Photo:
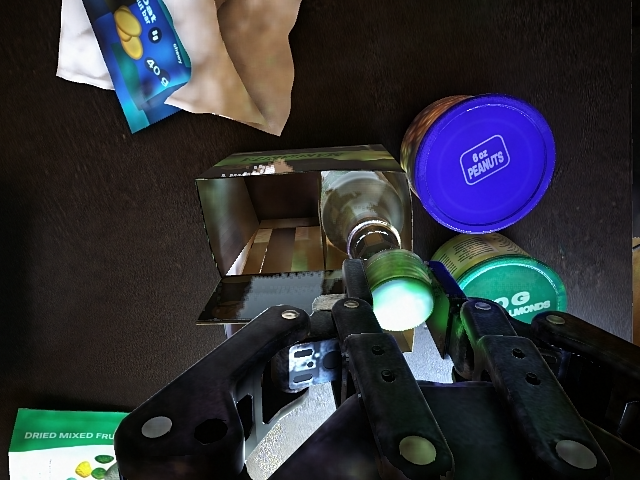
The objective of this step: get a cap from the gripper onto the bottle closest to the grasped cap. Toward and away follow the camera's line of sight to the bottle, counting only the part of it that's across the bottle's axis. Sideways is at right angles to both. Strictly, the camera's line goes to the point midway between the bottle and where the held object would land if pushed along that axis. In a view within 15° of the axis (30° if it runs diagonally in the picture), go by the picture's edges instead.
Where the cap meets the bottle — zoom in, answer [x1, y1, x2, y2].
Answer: [330, 200, 440, 310]
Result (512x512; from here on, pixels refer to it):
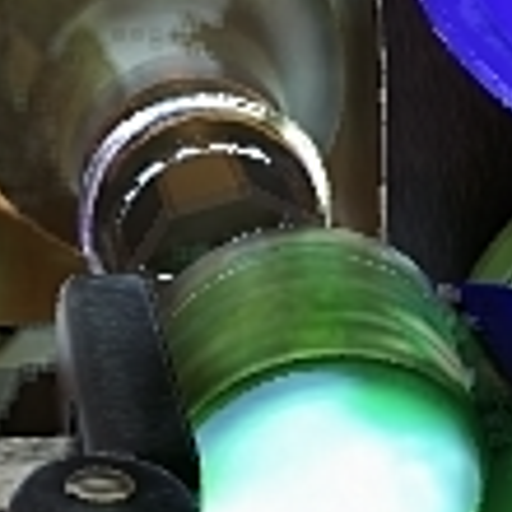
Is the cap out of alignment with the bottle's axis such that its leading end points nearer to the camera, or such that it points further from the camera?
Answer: nearer
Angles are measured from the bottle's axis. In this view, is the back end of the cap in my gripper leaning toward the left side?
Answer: Yes
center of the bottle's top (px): (232,288)
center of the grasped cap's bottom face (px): (292,351)
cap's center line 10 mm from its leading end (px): (310,426)
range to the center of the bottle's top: 18.4 cm
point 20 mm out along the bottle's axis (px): (268,382)
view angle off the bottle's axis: 24.3 deg
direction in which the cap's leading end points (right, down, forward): [0.00, -0.53, 0.85]
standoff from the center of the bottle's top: 16 mm
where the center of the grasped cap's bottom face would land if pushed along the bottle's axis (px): (260,276)
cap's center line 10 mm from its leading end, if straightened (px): (314,404)
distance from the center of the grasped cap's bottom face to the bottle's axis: 3 mm
